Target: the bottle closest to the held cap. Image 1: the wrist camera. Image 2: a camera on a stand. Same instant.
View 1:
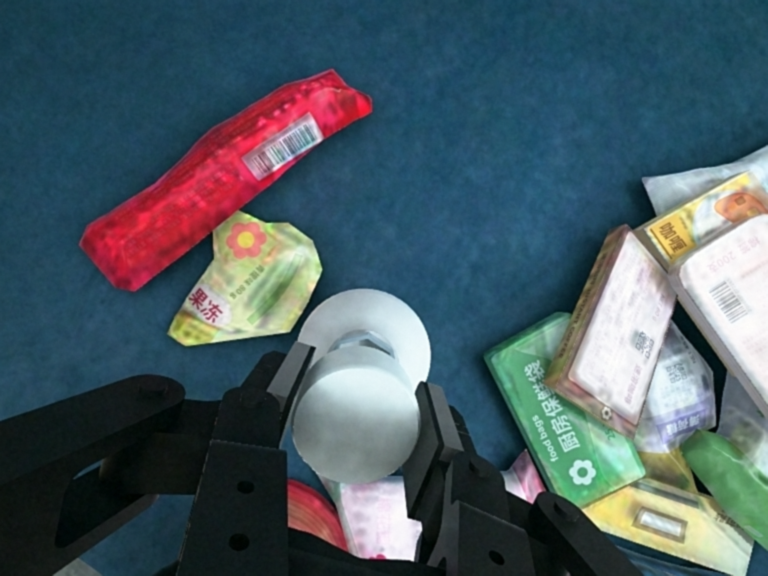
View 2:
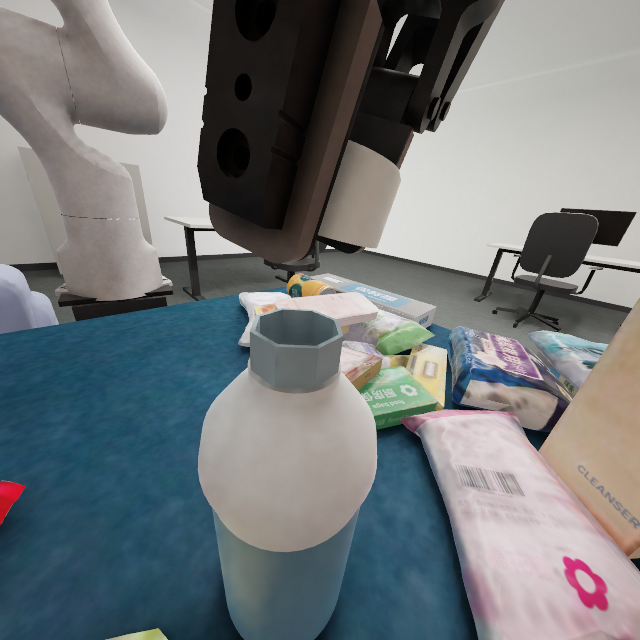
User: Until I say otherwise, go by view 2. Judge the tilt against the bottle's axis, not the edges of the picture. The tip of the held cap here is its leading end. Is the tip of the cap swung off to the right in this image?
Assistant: No.
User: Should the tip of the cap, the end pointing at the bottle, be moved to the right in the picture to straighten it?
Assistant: Yes
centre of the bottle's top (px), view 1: (361, 373)
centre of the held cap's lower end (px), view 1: (356, 400)
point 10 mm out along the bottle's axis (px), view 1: (360, 378)
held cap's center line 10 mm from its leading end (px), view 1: (356, 415)
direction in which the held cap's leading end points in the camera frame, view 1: [-0.05, -0.16, 0.98]
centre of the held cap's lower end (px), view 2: (313, 227)
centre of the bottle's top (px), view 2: (297, 325)
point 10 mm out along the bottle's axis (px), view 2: (299, 295)
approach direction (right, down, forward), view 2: [-0.09, 0.91, 0.41]
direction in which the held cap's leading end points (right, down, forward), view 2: [-0.28, 0.88, 0.39]
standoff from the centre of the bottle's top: 30 mm
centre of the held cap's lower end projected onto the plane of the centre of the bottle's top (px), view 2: (306, 327)
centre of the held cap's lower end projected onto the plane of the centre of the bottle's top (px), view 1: (359, 381)
